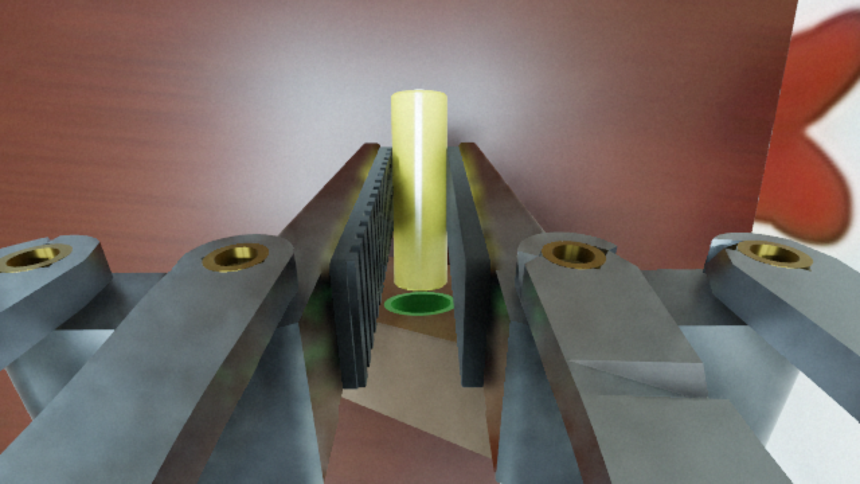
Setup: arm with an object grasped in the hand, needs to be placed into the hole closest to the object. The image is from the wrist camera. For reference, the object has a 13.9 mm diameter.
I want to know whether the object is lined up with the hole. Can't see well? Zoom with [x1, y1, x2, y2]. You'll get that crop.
[300, 80, 640, 420]
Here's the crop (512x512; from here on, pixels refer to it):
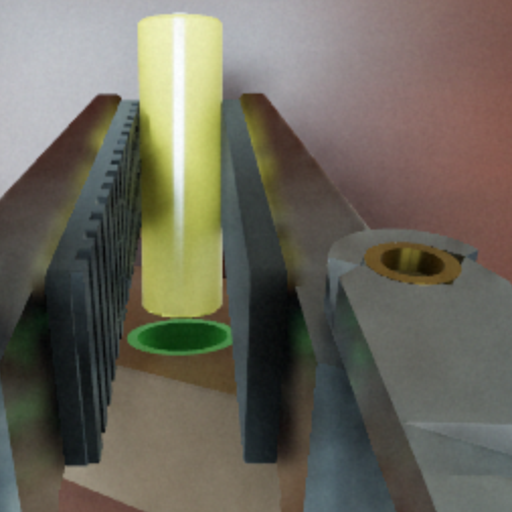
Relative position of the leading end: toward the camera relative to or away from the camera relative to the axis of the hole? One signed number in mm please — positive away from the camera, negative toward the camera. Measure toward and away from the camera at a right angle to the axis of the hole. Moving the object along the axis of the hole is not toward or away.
-9
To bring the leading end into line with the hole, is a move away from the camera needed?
yes
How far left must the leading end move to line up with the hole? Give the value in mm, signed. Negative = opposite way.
0
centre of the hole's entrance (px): [182, 335]
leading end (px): [182, 315]
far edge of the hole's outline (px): [182, 322]
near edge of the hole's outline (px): [183, 351]
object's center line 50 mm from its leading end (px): [180, 19]
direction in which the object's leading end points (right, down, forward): [0.00, 0.98, 0.17]
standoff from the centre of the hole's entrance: 7 mm
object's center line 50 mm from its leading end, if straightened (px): [174, 19]
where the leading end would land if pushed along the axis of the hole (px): [183, 352]
